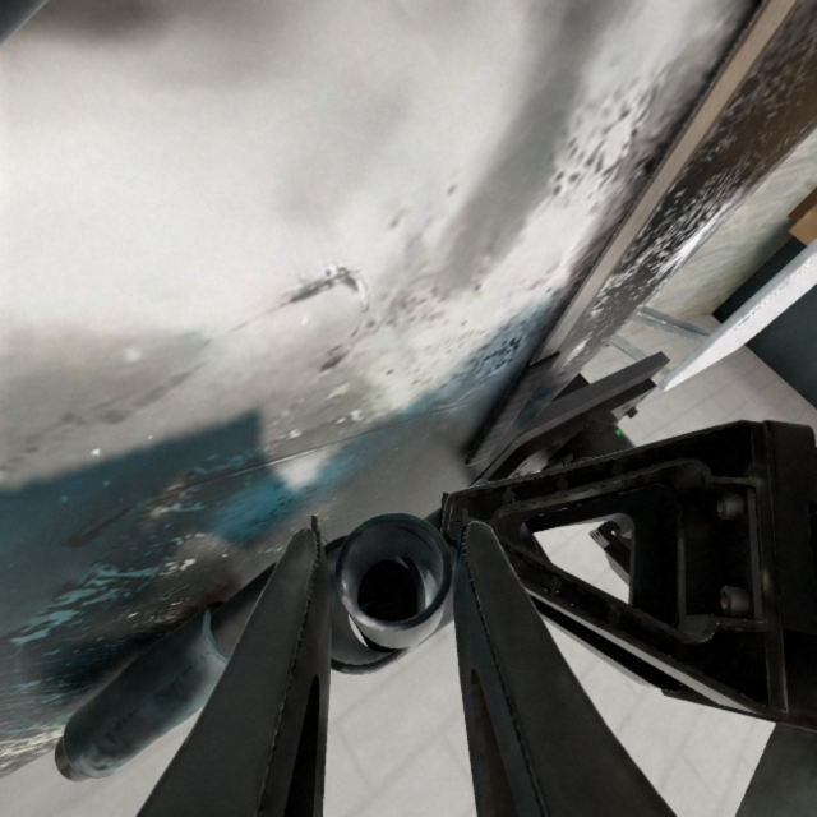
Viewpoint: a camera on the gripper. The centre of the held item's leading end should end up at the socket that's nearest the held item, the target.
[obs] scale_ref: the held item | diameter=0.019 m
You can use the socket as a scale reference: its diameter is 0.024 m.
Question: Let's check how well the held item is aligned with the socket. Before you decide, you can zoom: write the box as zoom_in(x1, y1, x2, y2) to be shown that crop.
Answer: zoom_in(260, 400, 570, 710)
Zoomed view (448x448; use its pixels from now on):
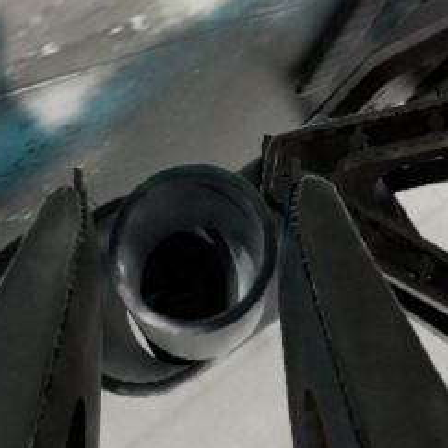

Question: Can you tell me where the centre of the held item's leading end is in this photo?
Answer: x=198, y=285

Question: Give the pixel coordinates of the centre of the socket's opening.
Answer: x=142, y=290

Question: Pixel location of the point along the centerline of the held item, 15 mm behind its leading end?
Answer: x=194, y=261

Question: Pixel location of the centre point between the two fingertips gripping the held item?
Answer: x=187, y=212

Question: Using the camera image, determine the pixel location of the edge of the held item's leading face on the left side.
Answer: x=130, y=284

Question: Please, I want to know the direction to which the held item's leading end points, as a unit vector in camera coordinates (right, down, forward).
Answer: [0.01, 0.51, 0.86]

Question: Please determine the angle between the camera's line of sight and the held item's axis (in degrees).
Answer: 11

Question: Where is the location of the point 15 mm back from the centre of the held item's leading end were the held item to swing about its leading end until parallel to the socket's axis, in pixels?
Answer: x=187, y=279

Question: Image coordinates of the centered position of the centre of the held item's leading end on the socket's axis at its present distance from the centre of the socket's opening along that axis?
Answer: x=138, y=288

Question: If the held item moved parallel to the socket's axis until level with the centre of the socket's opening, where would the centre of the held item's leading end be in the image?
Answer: x=200, y=286

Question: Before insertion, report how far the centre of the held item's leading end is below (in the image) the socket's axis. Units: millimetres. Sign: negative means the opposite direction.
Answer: -0.4

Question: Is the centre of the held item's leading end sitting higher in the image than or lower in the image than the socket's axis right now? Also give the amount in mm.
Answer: 0.4 mm higher

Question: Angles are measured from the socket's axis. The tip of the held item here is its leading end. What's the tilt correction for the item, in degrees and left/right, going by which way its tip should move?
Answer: 3° right

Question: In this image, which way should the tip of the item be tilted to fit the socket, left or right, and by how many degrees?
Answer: Right, 3 degrees

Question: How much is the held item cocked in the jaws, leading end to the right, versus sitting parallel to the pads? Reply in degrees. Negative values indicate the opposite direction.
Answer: 2

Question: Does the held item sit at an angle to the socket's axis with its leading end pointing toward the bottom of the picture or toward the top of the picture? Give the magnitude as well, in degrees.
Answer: 8° down
